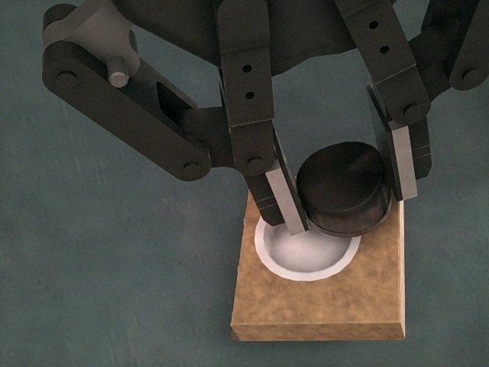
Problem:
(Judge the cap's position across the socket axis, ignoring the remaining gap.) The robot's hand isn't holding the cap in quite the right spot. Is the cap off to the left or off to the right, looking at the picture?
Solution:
It's off to the right.

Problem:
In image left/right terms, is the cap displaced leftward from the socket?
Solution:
No

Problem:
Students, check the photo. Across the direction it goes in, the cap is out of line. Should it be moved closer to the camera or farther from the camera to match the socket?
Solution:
Closer
